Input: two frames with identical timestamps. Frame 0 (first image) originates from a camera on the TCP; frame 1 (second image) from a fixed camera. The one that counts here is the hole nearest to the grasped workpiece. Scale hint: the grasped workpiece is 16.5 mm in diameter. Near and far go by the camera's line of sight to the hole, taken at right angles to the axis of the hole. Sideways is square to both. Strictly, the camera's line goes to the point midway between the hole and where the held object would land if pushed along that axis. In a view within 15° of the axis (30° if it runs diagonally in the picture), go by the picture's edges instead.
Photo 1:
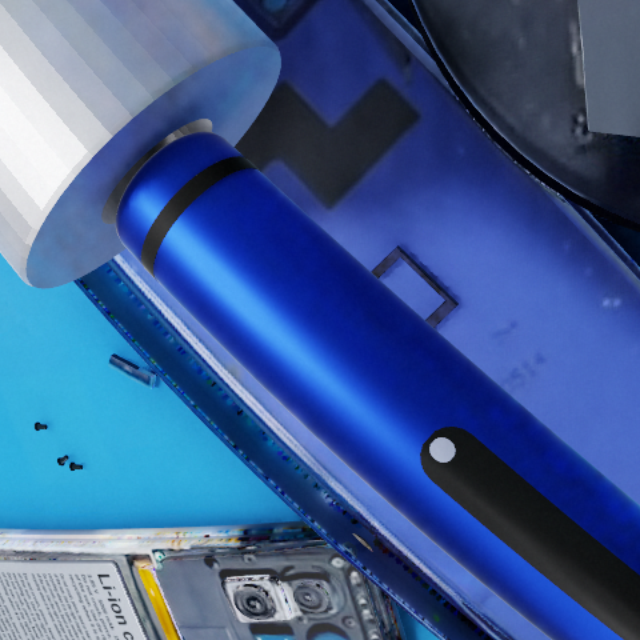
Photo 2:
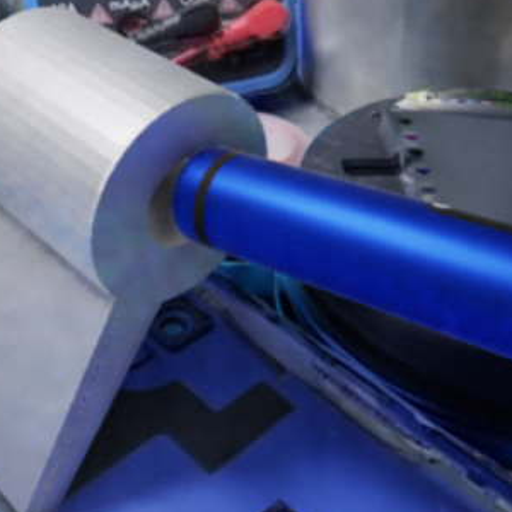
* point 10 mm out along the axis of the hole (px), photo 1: [214, 234]
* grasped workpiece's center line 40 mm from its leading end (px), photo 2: [418, 260]
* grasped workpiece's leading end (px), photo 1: [164, 181]
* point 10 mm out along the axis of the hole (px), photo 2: [226, 229]
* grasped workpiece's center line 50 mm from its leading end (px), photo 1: [504, 497]
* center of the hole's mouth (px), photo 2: [186, 202]
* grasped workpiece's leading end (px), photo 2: [199, 191]
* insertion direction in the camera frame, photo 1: [-0.70, -0.72, -0.03]
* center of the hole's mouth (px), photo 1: [157, 172]
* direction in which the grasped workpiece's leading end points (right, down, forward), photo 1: [-0.75, -0.64, 0.16]

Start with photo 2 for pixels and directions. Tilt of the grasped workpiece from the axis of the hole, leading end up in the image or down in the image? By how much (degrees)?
down, 11.8°

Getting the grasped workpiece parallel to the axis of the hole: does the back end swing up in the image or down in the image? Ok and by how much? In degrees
down, 11.8°
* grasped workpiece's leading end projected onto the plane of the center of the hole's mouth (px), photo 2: [190, 186]
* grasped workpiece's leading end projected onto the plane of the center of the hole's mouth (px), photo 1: [151, 168]
